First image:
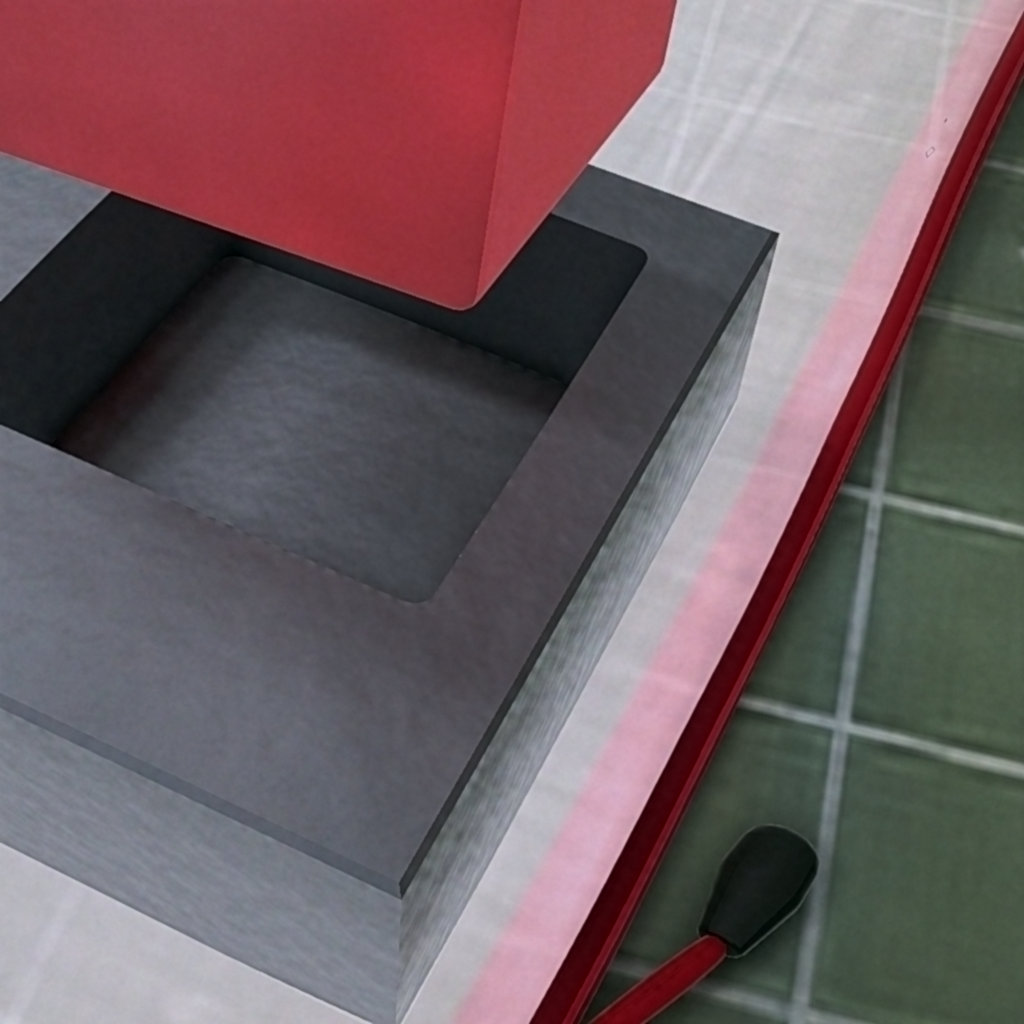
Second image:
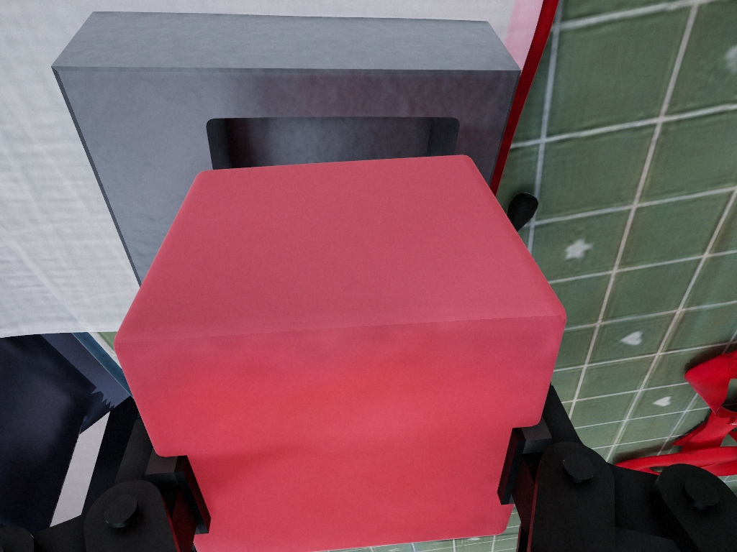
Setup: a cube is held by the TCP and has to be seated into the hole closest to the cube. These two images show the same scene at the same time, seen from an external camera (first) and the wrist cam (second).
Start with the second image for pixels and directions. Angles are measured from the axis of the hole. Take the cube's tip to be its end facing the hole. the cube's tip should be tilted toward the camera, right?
yes
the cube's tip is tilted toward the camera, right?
no
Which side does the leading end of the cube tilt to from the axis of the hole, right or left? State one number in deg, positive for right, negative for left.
0
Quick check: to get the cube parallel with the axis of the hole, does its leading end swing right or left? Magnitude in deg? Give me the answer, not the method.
0 deg
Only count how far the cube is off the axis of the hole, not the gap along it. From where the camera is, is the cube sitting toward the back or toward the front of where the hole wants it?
front
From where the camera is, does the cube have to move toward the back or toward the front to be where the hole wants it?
back
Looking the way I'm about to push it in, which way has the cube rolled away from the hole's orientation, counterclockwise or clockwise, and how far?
Counterclockwise, 3°.
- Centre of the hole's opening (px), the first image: [305, 315]
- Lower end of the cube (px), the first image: [324, 103]
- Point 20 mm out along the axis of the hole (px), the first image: [302, 210]
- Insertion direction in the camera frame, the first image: [-0.07, 0.62, 0.78]
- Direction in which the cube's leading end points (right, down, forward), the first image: [-0.13, 0.74, 0.66]
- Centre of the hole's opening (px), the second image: [334, 215]
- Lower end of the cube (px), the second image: [339, 268]
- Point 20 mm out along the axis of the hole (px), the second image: [337, 254]
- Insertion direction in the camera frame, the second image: [-0.10, -0.72, 0.69]
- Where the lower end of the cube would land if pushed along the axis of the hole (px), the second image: [333, 200]
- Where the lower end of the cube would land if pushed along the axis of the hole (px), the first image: [327, 286]
